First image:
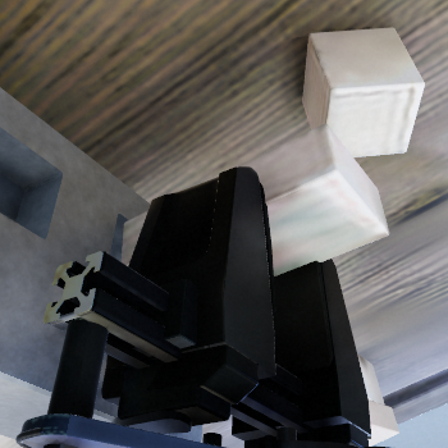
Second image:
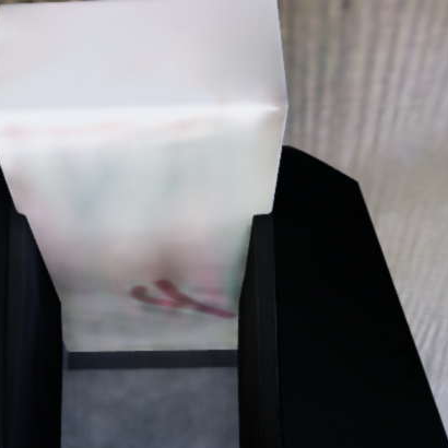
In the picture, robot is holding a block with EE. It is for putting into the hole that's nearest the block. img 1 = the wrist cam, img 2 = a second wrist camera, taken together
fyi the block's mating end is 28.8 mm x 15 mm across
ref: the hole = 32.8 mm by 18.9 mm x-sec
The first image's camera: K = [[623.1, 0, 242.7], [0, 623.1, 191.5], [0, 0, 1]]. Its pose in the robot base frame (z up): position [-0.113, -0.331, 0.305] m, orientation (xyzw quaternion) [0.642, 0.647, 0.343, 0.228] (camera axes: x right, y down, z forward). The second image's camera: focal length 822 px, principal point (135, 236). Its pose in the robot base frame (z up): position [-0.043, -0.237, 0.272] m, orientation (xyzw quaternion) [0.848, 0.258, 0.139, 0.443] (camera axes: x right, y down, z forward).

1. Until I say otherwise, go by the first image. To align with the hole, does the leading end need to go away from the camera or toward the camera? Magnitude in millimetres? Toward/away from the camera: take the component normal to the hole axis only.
Away, 0.1 mm
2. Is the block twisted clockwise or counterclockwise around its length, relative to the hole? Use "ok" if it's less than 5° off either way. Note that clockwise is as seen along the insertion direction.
ok
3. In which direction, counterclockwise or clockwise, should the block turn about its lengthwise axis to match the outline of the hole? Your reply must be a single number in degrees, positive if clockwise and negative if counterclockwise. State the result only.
0
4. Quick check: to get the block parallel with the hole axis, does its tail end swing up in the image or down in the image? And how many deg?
Down, 6°
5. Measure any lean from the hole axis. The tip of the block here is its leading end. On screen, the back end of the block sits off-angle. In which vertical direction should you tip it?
Down
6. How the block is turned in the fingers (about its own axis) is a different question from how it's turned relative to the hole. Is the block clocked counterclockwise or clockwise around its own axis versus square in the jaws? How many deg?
Counterclockwise, 1°
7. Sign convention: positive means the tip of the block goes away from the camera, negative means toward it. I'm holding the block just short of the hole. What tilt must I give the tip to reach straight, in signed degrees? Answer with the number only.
4
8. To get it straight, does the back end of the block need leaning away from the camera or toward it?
Toward the camera
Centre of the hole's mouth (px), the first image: (153, 271)
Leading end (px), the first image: (157, 270)
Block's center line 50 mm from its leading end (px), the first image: (323, 196)
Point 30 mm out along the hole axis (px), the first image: (248, 242)
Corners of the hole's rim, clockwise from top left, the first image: (118, 212), (193, 266), (187, 326), (105, 277)
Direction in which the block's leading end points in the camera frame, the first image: [-0.84, 0.39, 0.38]
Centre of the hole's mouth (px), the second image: (158, 310)
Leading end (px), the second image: (157, 308)
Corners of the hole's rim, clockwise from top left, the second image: (59, 258), (257, 253), (264, 366), (55, 370)
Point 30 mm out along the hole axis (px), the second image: (151, 240)
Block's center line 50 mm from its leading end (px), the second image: (141, 111)
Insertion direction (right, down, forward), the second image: [0.06, 0.39, 0.92]
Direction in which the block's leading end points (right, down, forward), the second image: [0.06, 0.50, 0.86]
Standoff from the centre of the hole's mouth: 1.3 mm
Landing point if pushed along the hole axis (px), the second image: (158, 310)
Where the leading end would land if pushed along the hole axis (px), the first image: (153, 271)
